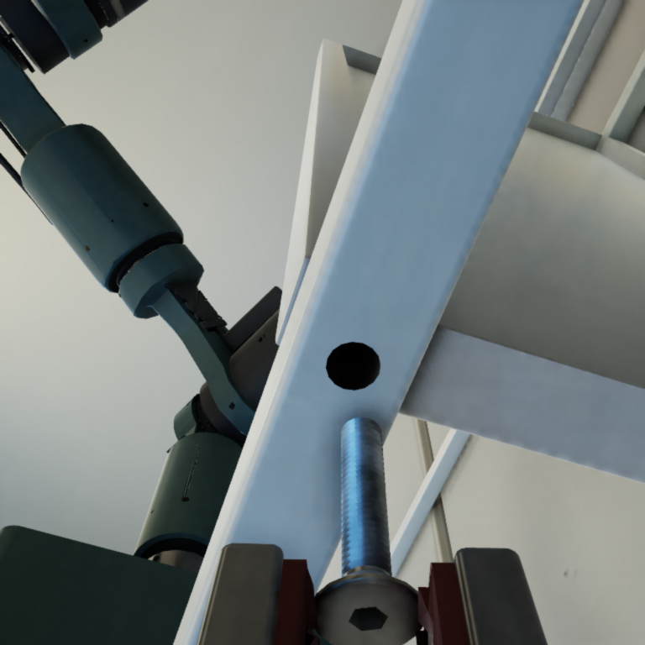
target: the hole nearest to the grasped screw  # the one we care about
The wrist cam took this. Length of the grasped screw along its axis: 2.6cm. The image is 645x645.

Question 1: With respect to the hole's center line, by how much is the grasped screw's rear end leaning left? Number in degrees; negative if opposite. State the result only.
1

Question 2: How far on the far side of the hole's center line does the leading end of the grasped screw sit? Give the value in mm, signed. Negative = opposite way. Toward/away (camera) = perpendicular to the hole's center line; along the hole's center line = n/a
7

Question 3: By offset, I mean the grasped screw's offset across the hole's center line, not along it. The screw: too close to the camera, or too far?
Too far

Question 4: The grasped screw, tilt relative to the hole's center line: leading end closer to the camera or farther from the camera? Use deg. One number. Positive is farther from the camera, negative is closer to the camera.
-7

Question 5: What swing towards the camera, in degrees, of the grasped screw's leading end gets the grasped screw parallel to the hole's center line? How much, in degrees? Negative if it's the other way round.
-7

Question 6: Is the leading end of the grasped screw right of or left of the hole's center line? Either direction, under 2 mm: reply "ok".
ok
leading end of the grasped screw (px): (361,429)
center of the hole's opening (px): (353,366)
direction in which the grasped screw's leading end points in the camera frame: [0.02, -0.53, 0.85]
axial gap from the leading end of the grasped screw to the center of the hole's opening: 2 mm
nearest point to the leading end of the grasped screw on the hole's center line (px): (354,375)
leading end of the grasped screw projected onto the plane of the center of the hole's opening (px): (360,419)
